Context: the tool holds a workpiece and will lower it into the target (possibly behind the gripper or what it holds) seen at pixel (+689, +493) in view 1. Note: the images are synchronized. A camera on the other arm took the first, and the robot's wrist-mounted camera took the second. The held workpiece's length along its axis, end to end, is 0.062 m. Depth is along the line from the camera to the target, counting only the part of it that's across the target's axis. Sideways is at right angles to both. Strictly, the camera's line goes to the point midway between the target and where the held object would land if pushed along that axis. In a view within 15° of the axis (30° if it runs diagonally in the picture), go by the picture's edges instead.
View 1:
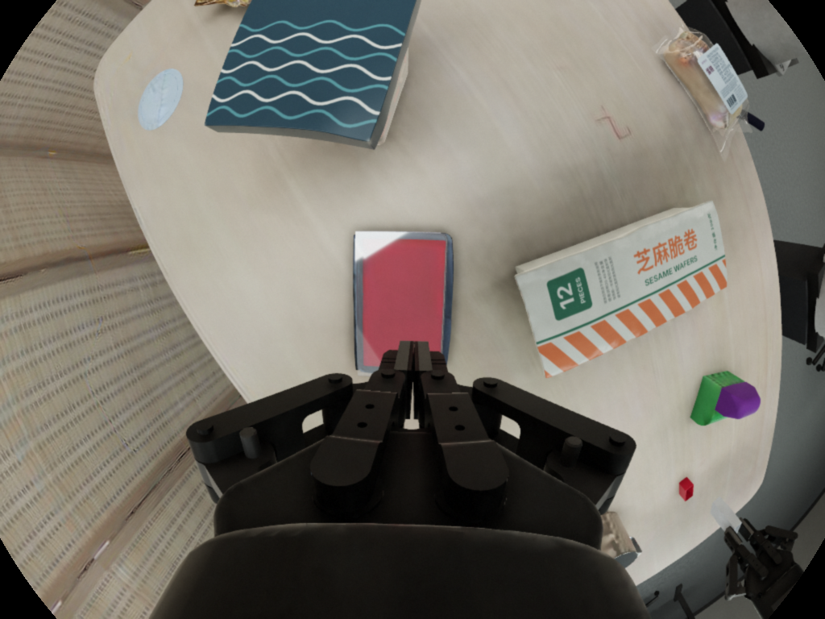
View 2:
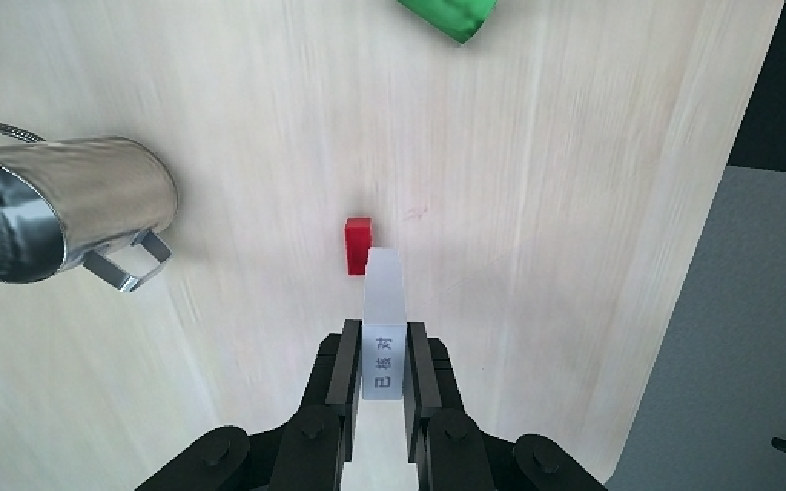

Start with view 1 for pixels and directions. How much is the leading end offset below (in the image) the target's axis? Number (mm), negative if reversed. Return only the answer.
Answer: -18.2

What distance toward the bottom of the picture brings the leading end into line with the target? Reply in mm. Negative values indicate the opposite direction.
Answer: 18.2

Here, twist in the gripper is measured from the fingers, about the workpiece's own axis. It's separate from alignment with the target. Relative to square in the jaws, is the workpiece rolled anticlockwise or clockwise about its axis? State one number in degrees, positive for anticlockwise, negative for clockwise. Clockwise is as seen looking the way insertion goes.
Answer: 2

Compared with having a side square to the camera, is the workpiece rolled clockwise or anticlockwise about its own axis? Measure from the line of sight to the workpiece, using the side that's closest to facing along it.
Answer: clockwise

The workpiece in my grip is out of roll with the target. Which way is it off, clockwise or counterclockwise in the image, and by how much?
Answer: Clockwise, by 3°.

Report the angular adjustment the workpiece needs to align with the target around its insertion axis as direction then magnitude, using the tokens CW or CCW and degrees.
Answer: CCW 3
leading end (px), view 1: [714, 504]
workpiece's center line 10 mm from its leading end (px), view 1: [718, 508]
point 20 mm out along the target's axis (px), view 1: [695, 500]
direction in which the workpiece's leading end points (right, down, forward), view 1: [0.03, -0.25, 0.97]
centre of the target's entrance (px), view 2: [359, 252]
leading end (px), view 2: [383, 277]
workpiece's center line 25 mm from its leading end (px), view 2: [383, 304]
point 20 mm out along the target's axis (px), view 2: [357, 264]
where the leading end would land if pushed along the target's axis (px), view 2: [382, 240]
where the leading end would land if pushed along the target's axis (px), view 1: [697, 484]
